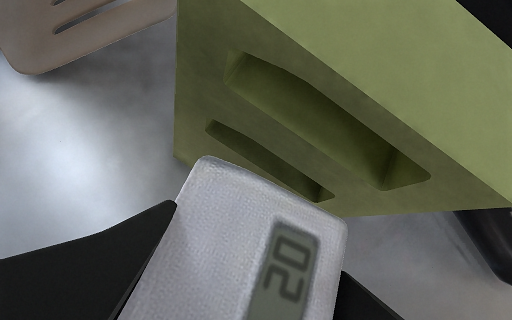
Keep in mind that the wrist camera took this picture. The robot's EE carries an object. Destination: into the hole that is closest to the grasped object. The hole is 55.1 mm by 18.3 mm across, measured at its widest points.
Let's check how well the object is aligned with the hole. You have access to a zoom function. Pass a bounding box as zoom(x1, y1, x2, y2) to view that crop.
zoom(150, 0, 460, 310)
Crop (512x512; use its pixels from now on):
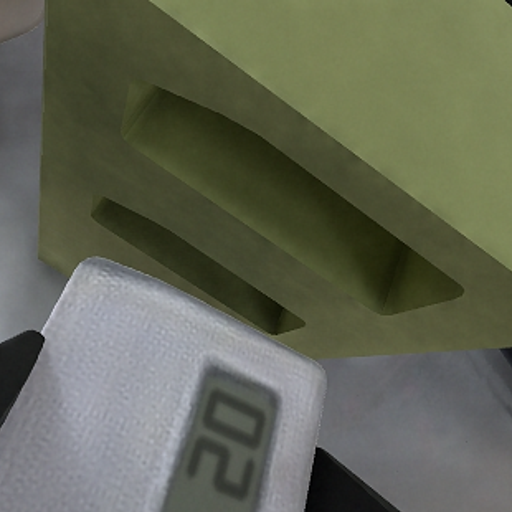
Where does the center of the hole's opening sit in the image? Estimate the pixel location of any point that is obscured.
(196, 269)
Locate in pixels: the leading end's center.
(205, 318)
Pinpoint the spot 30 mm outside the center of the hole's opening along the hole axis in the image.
(129, 391)
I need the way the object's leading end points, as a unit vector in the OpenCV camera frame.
[0.34, -0.83, 0.45]
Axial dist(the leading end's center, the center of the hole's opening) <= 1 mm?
No
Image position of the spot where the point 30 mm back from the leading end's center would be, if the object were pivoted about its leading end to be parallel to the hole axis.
(129, 467)
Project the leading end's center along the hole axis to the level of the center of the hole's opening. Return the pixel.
(229, 271)
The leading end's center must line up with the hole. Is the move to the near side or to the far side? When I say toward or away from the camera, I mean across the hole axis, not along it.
Far side
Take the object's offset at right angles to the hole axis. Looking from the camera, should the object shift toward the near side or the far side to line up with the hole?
Far side
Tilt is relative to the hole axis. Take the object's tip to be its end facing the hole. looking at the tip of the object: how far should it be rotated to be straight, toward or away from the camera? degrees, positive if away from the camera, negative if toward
-4°
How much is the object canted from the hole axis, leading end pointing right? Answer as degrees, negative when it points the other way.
-7
